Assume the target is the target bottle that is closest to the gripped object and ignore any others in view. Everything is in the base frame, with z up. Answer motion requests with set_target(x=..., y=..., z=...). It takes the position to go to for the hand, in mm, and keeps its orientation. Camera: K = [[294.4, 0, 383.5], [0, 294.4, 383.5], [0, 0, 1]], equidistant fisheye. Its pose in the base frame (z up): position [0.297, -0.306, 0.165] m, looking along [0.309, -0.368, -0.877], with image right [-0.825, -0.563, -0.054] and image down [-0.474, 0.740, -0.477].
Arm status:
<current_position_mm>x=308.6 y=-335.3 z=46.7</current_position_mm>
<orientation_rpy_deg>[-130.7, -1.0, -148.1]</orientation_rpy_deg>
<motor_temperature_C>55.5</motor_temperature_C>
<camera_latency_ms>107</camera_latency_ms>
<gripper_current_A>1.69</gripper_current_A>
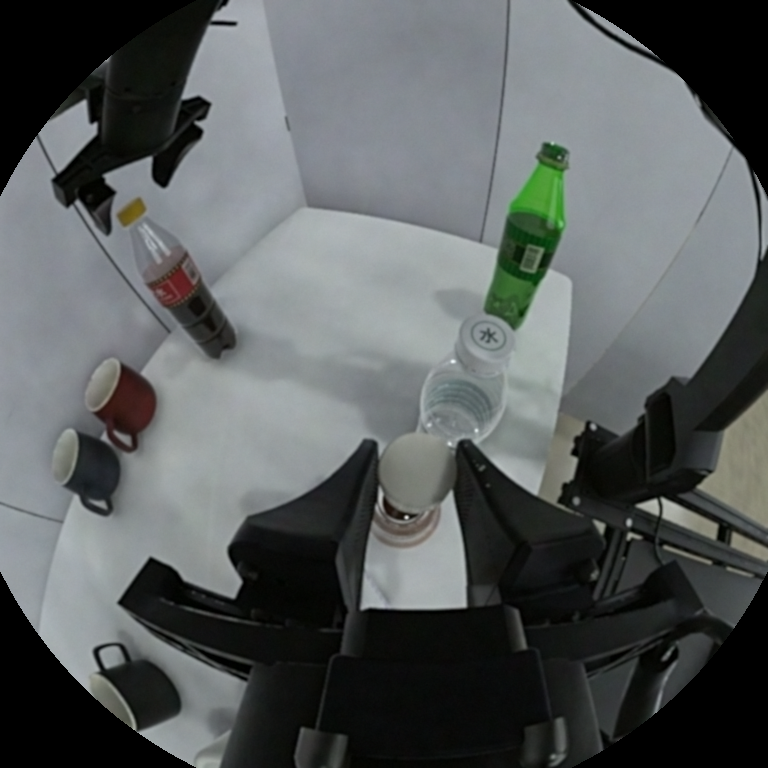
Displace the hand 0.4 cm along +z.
set_target(x=308.6, y=-335.3, z=50.7)
